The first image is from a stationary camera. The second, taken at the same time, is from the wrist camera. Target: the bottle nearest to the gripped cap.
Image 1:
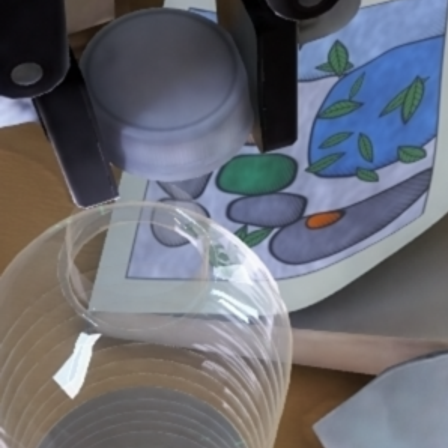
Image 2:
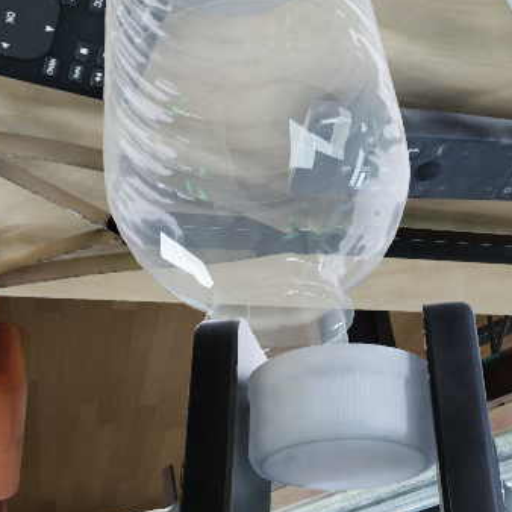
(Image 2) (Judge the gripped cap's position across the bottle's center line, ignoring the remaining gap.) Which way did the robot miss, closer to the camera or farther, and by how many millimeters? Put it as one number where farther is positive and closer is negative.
-17 mm

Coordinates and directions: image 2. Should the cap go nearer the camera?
No

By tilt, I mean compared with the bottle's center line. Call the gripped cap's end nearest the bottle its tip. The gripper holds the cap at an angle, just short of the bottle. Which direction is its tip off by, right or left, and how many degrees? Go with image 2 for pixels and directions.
Right, 7 degrees

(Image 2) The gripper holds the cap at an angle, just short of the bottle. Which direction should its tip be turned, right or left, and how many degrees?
Left, 7 degrees
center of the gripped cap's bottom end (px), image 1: (170, 110)
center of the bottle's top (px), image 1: (139, 262)
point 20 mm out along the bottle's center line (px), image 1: (138, 203)
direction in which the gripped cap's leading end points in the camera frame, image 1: [-0.15, 0.44, 0.89]
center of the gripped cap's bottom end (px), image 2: (343, 385)
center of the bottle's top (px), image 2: (279, 328)
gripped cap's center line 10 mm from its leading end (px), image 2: (345, 451)
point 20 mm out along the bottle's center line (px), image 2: (292, 432)
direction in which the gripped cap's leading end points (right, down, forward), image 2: [-0.03, -0.86, 0.51]
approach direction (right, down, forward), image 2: [-0.16, -0.84, 0.52]
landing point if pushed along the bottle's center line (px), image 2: (324, 270)
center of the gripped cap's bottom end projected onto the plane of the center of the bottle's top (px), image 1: (169, 176)

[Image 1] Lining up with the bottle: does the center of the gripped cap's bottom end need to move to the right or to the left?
left

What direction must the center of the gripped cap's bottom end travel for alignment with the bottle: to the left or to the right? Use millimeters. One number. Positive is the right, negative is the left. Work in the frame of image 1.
-5

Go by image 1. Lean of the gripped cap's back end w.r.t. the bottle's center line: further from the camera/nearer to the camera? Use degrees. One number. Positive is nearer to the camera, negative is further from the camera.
3

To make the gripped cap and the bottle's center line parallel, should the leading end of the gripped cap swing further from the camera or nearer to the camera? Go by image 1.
nearer
